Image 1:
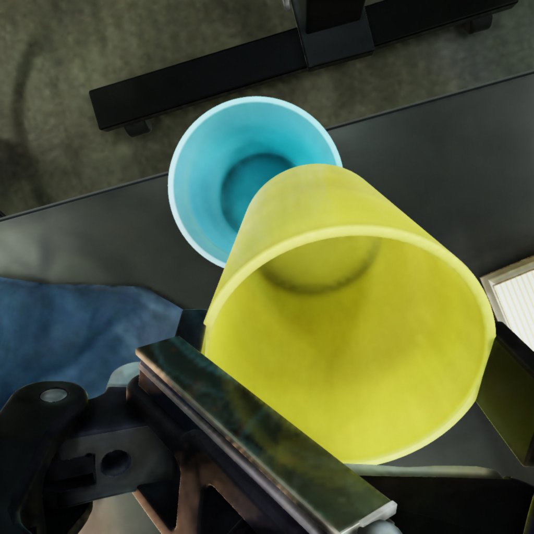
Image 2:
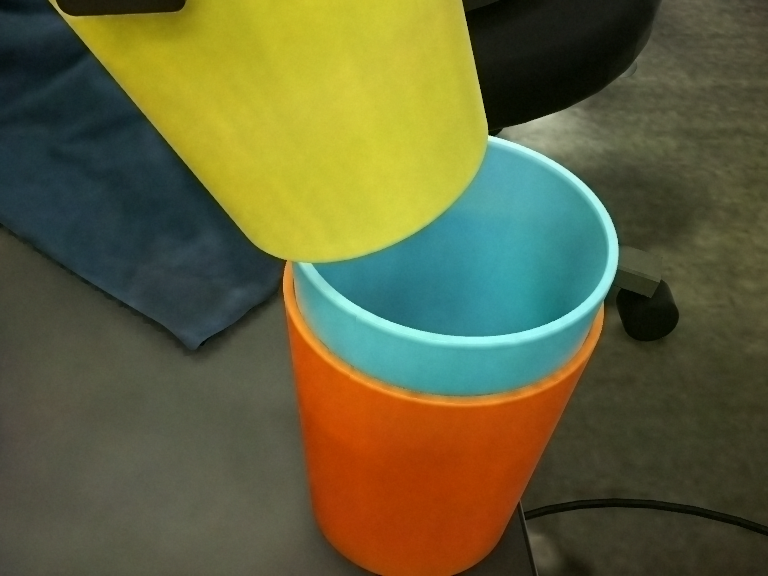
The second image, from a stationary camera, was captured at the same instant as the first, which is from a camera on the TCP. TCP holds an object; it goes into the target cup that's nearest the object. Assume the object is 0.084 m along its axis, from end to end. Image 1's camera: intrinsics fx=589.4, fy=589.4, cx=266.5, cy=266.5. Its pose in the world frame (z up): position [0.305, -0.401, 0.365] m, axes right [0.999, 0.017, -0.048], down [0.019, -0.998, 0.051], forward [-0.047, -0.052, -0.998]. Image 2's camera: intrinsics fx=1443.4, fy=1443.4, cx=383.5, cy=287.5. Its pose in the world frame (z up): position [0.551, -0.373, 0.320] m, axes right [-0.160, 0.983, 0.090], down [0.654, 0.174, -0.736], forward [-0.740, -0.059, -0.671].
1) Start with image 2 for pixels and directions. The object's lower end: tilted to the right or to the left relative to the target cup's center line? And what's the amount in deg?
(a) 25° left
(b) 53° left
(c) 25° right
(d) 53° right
c

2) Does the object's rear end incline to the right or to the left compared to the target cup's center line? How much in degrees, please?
left, 25°

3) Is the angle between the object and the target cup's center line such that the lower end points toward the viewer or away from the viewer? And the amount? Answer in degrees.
away, 3°

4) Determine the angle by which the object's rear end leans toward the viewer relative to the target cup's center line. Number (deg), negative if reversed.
3

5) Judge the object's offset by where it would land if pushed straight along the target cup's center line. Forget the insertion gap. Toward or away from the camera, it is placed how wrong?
Too much toward the camera
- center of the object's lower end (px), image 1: (314, 231)
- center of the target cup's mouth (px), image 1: (255, 185)
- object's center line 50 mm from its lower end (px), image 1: (330, 297)
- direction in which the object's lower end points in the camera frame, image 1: [-0.03, -0.47, 0.88]
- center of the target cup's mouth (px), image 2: (453, 226)
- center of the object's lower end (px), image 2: (363, 172)
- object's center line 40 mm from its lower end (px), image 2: (289, 18)
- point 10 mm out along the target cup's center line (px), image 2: (459, 193)
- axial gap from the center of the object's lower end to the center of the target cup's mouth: 31 mm
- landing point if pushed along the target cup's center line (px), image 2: (352, 281)
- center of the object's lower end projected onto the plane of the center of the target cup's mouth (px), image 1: (311, 231)

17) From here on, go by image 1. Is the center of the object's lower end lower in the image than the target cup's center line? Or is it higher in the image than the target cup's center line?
lower

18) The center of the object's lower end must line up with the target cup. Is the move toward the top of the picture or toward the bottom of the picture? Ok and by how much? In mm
up, 20 mm
